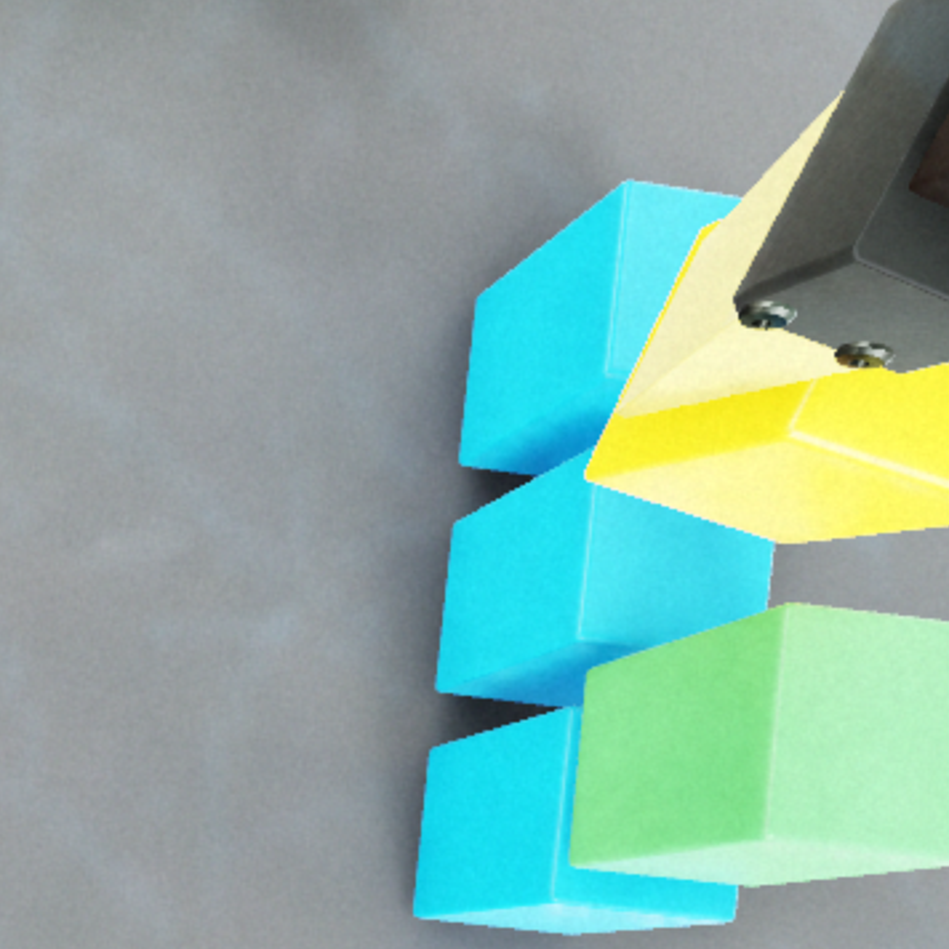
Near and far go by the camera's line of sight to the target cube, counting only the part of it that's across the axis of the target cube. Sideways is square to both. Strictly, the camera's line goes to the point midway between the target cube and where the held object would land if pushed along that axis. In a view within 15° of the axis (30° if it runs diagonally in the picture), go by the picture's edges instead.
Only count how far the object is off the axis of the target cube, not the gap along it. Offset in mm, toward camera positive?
11.9 mm
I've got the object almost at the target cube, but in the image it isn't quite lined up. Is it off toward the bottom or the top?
top
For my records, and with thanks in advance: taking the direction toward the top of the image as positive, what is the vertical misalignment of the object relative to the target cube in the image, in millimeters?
+16.7 mm
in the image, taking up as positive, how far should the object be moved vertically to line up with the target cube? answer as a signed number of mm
-16.7 mm
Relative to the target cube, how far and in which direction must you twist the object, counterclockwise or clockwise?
Twist it 10° counterclockwise.
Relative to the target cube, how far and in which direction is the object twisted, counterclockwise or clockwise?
It's twisted 10° clockwise.
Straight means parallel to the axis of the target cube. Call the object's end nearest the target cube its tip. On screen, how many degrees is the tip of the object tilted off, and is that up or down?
13°, up
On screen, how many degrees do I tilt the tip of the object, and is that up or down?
13°, down
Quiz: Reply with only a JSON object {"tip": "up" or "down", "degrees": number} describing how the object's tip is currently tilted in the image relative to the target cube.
{"tip": "up", "degrees": 13}
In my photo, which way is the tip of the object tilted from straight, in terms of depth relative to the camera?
Away from the camera
